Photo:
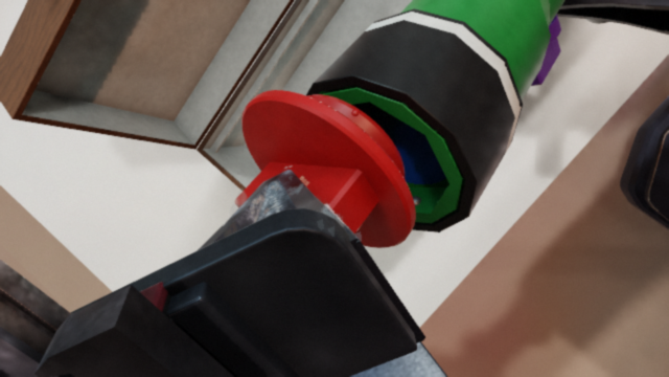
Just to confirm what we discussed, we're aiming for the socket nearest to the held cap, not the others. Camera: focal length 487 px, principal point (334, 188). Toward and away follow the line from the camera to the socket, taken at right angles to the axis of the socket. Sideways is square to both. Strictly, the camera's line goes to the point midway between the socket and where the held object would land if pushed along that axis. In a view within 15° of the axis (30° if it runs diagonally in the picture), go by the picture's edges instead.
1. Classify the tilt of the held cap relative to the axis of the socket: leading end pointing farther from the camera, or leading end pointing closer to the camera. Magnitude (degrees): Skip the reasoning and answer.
4 degrees closer
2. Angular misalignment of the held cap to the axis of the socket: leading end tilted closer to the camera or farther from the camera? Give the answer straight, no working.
Closer
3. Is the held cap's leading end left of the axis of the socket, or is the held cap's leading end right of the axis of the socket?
Left
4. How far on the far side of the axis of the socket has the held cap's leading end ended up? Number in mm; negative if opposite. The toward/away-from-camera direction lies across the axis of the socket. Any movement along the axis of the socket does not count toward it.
-2.5
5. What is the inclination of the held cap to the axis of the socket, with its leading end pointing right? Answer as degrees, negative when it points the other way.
0
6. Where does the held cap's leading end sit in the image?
(347, 148)
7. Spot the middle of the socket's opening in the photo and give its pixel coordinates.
(378, 162)
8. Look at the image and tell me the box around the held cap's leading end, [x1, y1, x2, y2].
[291, 92, 407, 196]
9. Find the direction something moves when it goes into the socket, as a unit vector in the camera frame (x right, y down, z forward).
[0.54, -0.67, 0.50]
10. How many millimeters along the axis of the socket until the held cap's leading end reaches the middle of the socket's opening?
5.0 mm
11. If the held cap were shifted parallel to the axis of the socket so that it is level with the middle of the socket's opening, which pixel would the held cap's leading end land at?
(356, 137)
